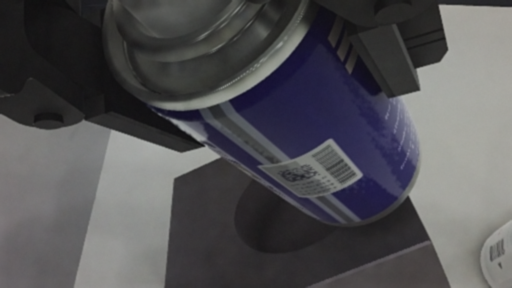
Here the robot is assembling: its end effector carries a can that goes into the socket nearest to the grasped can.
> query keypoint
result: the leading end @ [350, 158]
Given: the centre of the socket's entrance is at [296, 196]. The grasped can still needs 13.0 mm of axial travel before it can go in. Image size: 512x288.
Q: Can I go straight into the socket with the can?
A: No. Swing the can's back end 9° right and 26° farther from the camera, pivoting on its leading end. Move the can 21.9 mm left and 11.7 mm farther from the camera. Then guide it straight in.
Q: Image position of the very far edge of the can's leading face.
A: [316, 110]
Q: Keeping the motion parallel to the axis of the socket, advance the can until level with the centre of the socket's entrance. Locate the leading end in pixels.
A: [363, 185]
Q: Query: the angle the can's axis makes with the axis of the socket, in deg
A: 27
